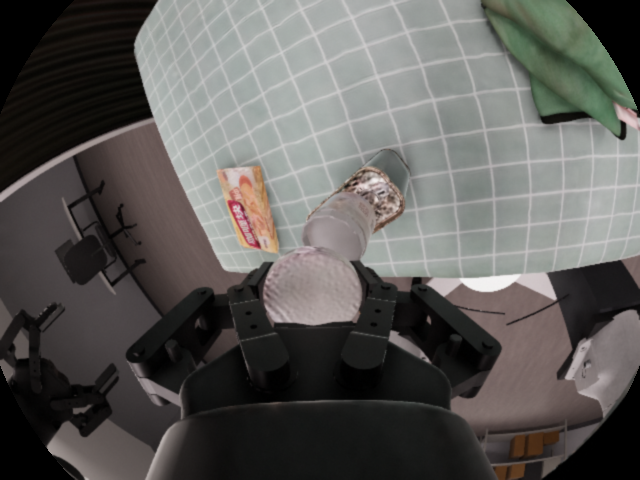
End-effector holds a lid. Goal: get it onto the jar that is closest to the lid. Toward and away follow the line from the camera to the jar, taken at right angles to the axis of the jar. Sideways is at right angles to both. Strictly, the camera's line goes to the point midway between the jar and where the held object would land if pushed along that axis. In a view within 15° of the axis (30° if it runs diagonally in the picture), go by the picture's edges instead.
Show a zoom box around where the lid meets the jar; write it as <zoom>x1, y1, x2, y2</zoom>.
<zoom>230, 150, 420, 340</zoom>
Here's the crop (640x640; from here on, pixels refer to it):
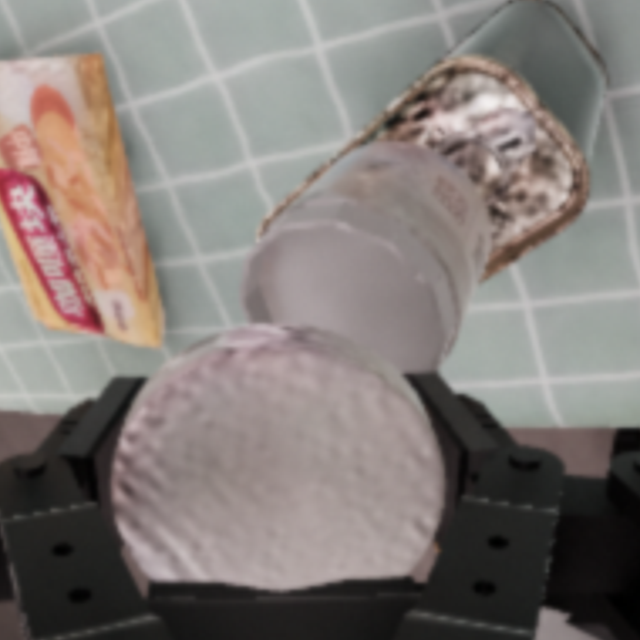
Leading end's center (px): [277, 470]
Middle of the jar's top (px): [337, 319]
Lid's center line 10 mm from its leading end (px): [278, 502]
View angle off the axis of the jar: 41°
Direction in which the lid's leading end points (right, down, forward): [-0.04, -0.33, 0.94]
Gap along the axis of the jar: 0.0454 m
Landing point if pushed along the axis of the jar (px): [369, 325]

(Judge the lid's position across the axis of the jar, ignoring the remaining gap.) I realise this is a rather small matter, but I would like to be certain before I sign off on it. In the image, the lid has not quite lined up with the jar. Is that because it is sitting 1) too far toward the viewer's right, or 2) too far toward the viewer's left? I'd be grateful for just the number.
1

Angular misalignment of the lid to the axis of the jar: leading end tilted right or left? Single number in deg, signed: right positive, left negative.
-16

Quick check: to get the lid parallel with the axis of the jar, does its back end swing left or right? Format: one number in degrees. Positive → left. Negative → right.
+16

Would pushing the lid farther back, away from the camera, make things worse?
No

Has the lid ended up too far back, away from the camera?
No

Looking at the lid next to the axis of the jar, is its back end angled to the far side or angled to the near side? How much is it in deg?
Near side, 27°
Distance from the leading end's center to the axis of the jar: 0.0074 m
